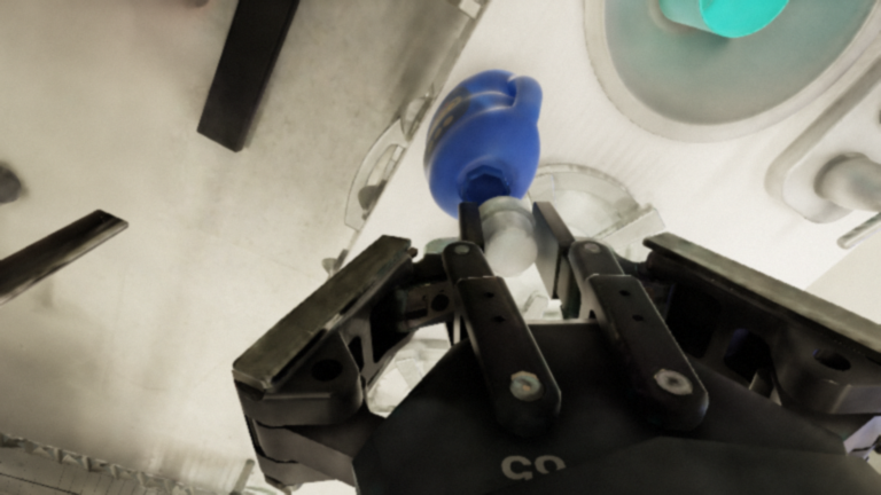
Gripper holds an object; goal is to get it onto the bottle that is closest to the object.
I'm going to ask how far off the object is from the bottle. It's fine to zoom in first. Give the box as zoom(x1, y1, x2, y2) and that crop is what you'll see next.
zoom(420, 140, 560, 280)
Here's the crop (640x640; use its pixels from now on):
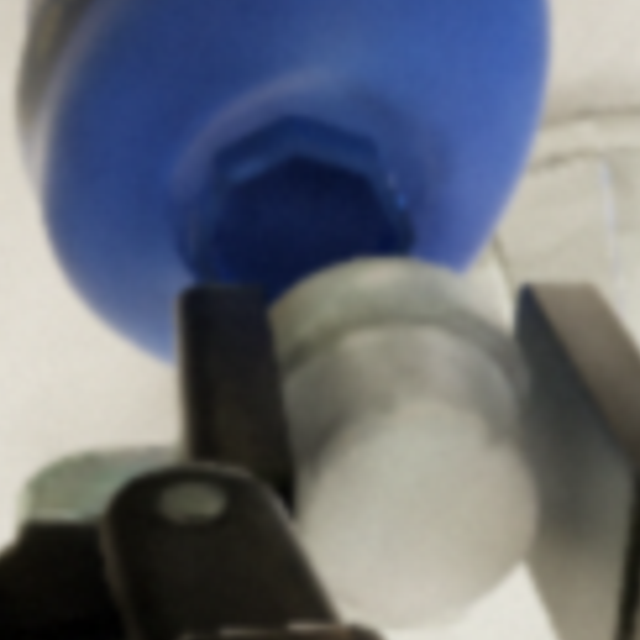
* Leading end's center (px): [376, 381]
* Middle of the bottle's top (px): [302, 247]
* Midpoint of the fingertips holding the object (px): [382, 387]
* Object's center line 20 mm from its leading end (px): [412, 500]
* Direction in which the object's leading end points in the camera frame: [-0.02, -0.52, 0.85]
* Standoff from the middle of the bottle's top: 5 mm
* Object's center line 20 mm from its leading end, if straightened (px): [400, 490]
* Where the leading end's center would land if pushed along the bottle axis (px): [371, 359]

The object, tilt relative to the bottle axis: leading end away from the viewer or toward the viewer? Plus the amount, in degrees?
Toward, 3°

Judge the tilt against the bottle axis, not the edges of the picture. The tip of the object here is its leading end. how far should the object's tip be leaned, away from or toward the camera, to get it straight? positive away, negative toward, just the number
+3°

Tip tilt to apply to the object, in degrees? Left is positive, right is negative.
-2°

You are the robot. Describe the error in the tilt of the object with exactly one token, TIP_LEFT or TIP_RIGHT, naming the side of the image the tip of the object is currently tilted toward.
TIP_LEFT

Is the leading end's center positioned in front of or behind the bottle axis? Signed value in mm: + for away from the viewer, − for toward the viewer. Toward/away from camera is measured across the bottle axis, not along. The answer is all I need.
12

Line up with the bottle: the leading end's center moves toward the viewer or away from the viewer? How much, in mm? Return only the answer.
Toward, 12 mm
